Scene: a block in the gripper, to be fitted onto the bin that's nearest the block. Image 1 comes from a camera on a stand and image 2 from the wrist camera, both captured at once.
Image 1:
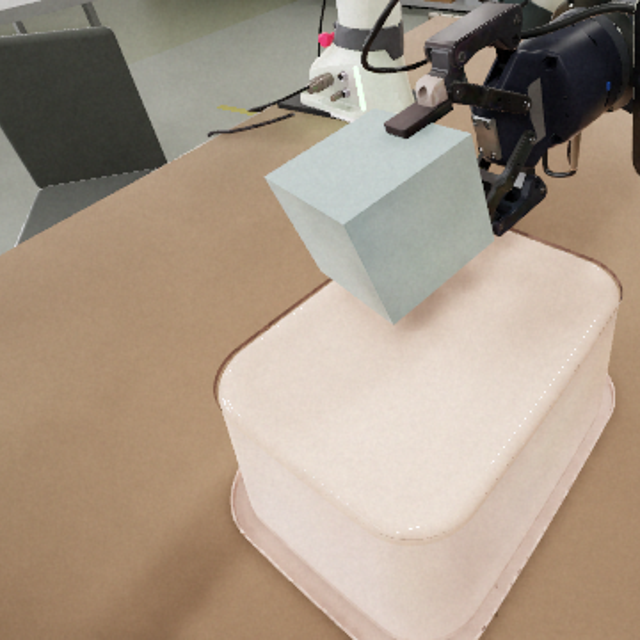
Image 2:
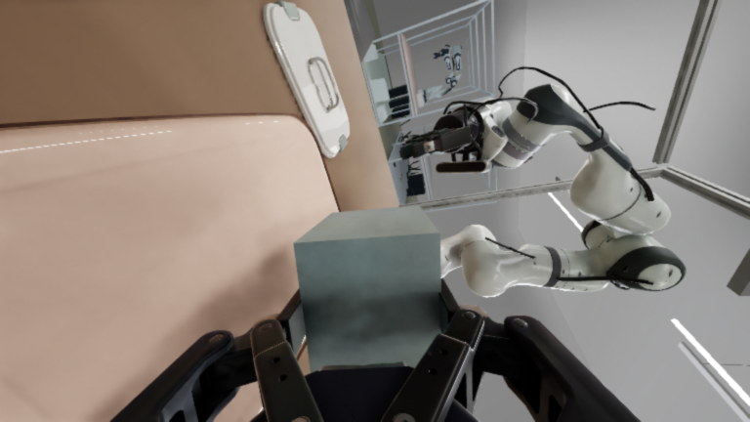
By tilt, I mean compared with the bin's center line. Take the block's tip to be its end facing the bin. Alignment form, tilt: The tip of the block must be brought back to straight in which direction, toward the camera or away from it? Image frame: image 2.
The tip must be brought back 15° away from the camera.

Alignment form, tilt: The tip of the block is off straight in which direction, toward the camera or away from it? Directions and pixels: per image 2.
The tip is off straight by 15° toward the camera.

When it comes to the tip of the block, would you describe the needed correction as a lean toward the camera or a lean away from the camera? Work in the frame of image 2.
Away

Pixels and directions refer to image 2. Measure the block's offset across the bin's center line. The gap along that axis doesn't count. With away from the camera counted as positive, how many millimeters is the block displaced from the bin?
10.0 mm

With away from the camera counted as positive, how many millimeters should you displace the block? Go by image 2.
-10.0 mm

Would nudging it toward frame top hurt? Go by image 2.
No

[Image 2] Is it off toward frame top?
No

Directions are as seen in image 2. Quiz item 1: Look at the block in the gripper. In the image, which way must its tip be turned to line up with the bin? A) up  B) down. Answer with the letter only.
B
